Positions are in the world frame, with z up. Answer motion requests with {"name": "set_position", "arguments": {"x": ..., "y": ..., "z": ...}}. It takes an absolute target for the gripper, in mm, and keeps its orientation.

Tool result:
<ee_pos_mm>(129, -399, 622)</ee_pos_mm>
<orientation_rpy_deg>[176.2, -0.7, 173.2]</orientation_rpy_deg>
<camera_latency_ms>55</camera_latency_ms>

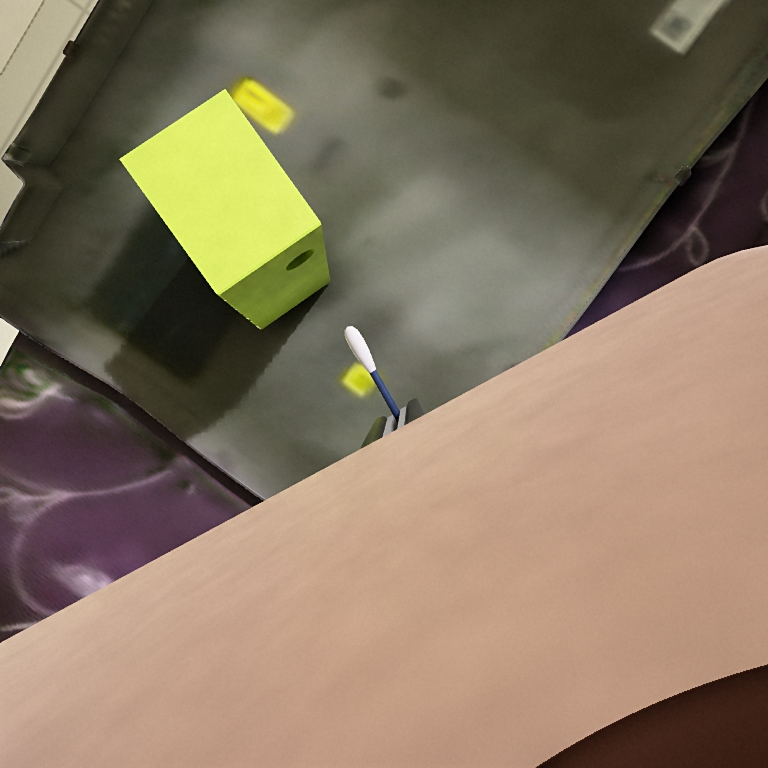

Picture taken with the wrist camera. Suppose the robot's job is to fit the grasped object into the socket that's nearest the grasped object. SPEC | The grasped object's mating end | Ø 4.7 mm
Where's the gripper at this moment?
(129, -399, 622)
